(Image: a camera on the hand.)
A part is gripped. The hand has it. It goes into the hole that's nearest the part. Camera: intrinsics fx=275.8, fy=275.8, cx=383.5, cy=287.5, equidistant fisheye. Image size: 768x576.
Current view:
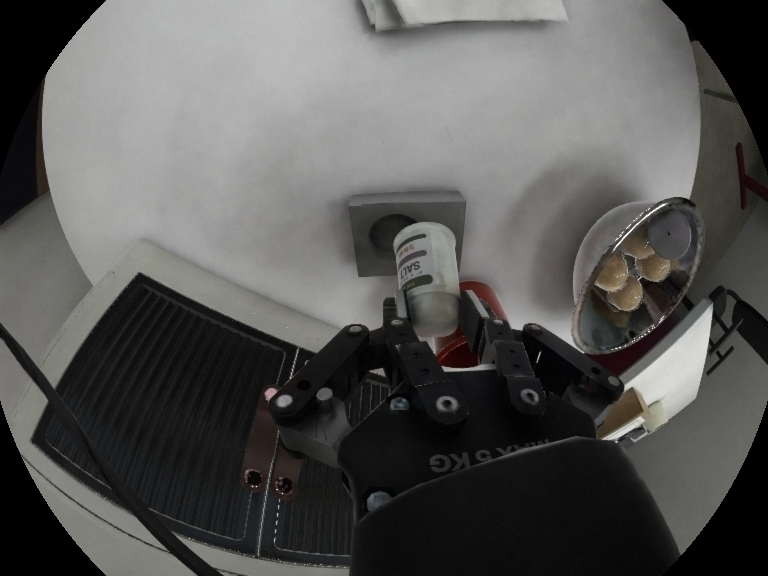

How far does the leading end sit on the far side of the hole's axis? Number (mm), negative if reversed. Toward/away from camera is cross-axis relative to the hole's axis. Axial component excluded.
-6.3
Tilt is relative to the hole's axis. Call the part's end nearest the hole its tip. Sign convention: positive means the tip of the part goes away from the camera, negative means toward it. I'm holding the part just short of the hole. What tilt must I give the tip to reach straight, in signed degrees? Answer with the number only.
20.1
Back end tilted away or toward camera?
away
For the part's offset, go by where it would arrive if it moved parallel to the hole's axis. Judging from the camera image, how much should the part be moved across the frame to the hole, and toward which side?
21.0 mm toward the left
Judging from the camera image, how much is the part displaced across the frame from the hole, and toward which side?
21.0 mm toward the right
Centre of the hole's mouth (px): [395, 239]
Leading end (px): [424, 243]
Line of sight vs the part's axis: 50.2°
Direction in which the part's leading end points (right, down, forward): [-0.02, -0.86, 0.52]
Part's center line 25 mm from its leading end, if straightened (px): [428, 262]
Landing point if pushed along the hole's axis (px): [420, 229]
